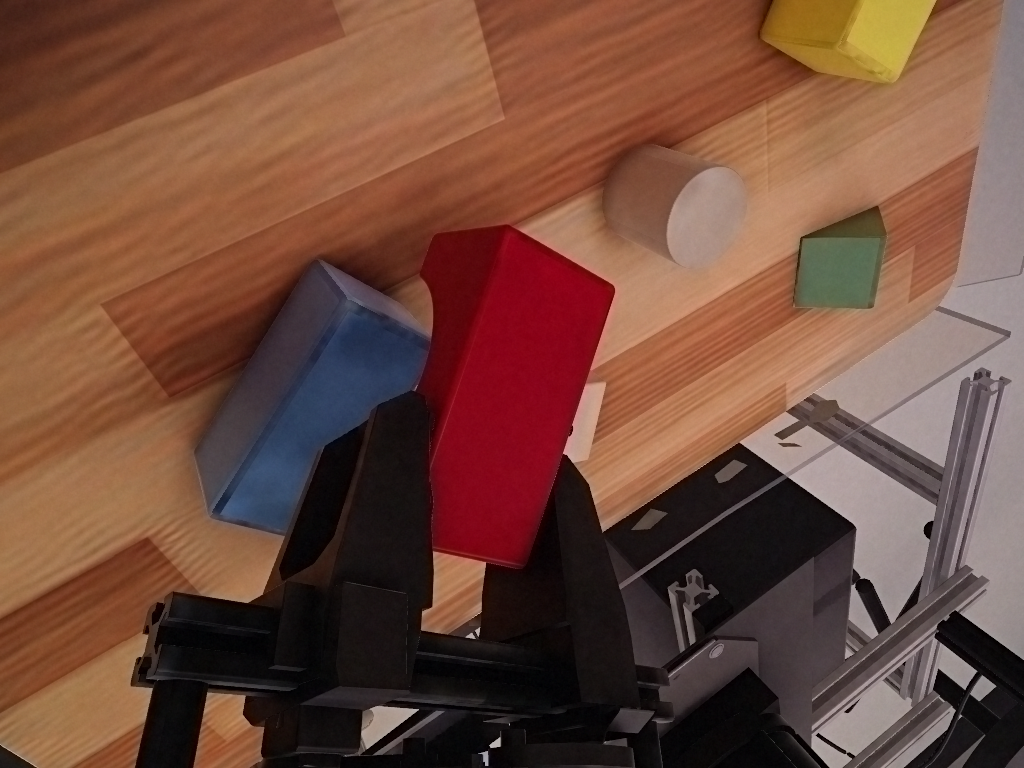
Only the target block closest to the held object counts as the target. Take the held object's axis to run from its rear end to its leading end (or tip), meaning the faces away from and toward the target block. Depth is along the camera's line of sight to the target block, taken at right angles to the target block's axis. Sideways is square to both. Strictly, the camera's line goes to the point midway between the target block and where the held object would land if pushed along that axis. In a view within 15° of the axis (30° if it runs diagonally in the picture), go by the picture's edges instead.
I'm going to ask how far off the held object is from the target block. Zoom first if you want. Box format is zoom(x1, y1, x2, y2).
zoom(130, 60, 760, 690)
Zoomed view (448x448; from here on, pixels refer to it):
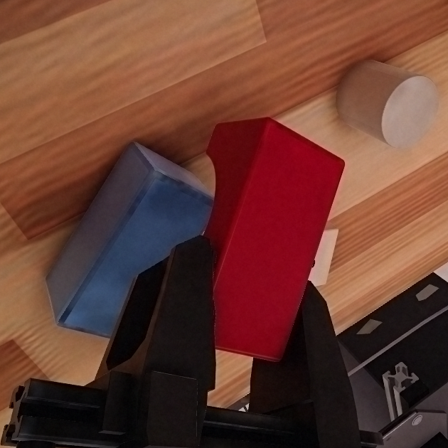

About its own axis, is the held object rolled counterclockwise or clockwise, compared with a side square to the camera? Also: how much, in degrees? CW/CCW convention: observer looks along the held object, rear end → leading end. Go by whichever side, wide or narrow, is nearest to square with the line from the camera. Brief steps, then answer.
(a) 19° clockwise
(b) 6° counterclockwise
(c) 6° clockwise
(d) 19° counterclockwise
Across its leading end, its midline runs from [189, 323] to [251, 142]
Square to the camera, that would run from [199, 325] to [243, 139]
So it's rolled about 6° clockwise
So: c

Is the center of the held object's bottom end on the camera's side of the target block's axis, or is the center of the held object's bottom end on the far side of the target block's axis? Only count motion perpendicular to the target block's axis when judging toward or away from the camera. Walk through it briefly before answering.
Leading end at [221, 231], target block at [141, 265]
Gap along the axis ≈ 12.5 mm
Pushed straight on, it lands at [206, 214]
Its miss has a component of 5.4 px towards the camera
Scale that way ≈ 2.52 px/mm
Offset = 5.4 / 2.52 = 2.1 mm
So: camera's side

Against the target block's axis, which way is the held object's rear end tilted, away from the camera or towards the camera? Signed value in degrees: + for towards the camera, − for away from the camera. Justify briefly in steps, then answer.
Leading end at [221, 231]
20 mm back along its center line: [256, 239]
If it were straight, that would be at [250, 264]
The difference has a component of 13.3 px towards the camera
At about 2.71 px/mm, that's 13.3 / 2.71 = 4.9 mm
Its rear end leans asin(4.9 / 20) = 14° that way, so its leading end points away from the camera
So: 14

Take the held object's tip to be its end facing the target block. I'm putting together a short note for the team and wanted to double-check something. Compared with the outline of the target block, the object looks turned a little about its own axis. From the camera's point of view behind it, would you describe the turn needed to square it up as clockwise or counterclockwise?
Clockwise

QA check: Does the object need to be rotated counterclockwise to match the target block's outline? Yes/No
No

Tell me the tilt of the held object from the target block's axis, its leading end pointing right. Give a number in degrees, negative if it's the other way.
-15
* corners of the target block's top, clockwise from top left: [154, 169], [223, 206], [130, 345], [54, 327]
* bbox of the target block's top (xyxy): [54, 169, 223, 345]
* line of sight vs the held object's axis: 30°
